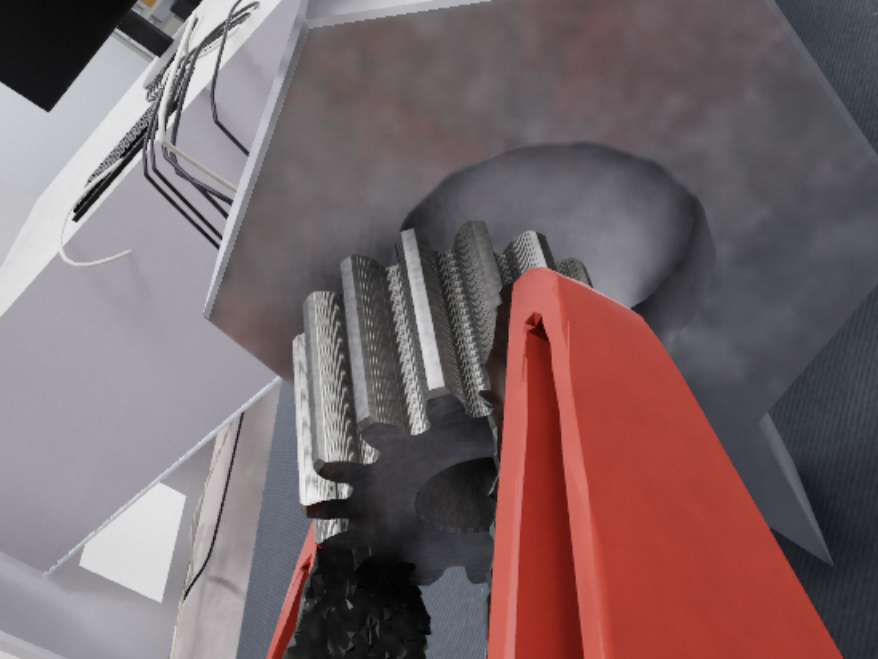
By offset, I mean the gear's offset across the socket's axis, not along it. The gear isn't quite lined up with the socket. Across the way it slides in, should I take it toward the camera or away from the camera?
toward
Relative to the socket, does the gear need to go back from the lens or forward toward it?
Forward toward the lens, 4.7 mm.
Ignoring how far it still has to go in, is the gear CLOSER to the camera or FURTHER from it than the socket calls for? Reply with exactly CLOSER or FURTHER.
FURTHER
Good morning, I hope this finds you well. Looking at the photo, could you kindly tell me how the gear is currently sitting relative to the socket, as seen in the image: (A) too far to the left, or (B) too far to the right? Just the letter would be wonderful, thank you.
A
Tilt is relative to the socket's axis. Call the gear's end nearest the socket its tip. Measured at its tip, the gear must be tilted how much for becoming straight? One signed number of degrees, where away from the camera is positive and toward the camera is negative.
+6°
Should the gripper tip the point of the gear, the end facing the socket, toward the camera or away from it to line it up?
Away from it
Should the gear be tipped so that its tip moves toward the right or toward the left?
Its tip should move toward the right.
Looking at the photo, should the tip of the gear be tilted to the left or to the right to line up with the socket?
To the right.
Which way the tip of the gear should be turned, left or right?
It should be turned to the right.
